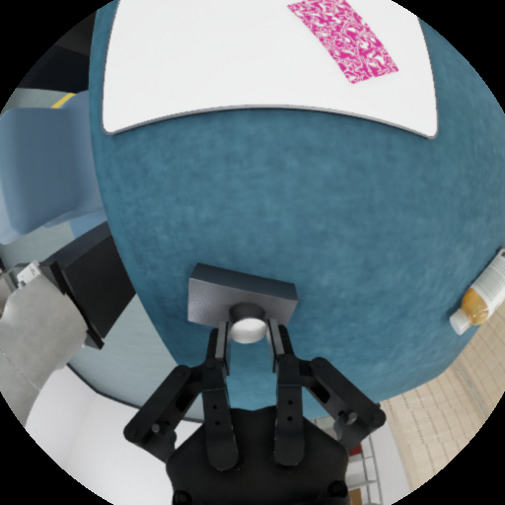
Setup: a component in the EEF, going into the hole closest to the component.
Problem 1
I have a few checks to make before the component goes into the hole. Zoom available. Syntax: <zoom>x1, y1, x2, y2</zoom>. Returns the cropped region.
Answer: <zoom>210, 250, 310, 350</zoom>
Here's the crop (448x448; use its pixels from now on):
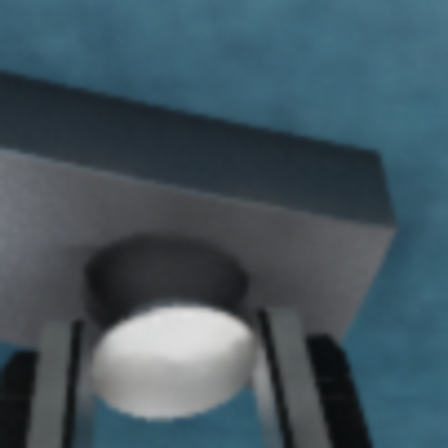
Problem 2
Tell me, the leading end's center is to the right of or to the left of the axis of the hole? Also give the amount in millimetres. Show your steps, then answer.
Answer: Leading end at x=168, y=335, hole at x=165, y=295
Gap along the axis ≈ 15.4 mm
Pushed straight in, it lands at x=172, y=275
Its miss has a component of 6.2 px to the right
Scale that way ≈ 5.33 px/mm
Offset = 6.2 / 5.33 = 1.2 mm
Final answer: 1.2 mm right
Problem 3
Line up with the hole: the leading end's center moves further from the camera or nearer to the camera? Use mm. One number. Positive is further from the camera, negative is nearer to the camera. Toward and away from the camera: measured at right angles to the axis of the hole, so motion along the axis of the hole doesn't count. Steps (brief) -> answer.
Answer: Leading end at x=168, y=335, hole at x=165, y=295
Gap along the axis ≈ 15.4 mm
Pushed straight in, it lands at x=172, y=275
Its miss has a component of 20.5 px nearer to the camera
Scale that way ≈ 3.7 px/mm
Offset = 20.5 / 3.7 = 5.5 mm
Final answer: 5.5
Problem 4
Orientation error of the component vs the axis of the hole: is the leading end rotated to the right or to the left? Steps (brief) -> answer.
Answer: Leading end at x=168, y=335
10 mm back along its center line: x=176, y=378
If it were straight, that would be at x=164, y=378
The difference has a component of 11.6 px to the right
At about 6.08 px/mm, that's 11.6 / 6.08 = 1.9 mm
Its tail end leans asin(1.9 / 10) = 11° that way, so its leading end points to the left
Final answer: Left
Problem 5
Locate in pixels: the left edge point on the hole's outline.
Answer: x=78, y=287
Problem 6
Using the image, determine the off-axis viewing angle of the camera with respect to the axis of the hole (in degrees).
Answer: 45
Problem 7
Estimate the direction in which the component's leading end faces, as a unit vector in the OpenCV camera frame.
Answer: [-0.15, -0.45, 0.88]
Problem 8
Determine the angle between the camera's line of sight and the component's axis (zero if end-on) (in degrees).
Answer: 49
